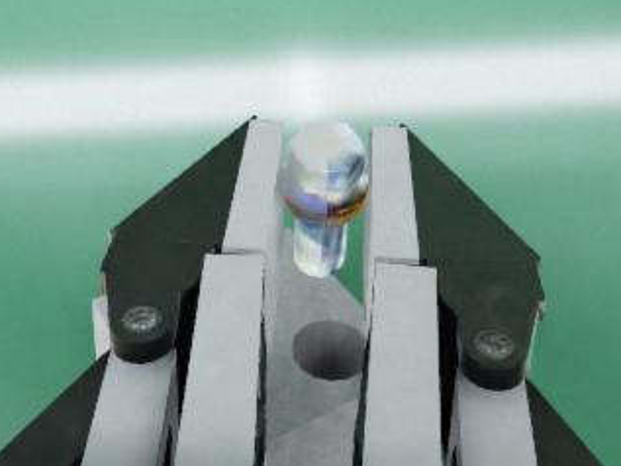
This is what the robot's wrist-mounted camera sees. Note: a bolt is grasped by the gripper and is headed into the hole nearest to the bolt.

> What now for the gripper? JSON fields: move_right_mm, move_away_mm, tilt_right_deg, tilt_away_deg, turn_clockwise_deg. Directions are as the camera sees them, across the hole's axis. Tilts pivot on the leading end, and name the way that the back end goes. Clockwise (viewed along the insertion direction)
{"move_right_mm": 3.5, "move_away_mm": -1.7, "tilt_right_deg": 0, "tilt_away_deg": 13, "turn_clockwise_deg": 0}
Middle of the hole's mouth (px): (331, 349)
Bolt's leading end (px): (319, 258)
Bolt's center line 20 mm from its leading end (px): (324, 188)
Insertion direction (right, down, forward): [-0.03, 0.90, 0.43]
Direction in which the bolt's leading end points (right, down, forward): [-0.01, 0.78, 0.62]
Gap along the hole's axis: 20.8 mm
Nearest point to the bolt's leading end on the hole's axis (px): (337, 266)
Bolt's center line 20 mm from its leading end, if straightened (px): (325, 170)
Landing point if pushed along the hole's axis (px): (313, 340)
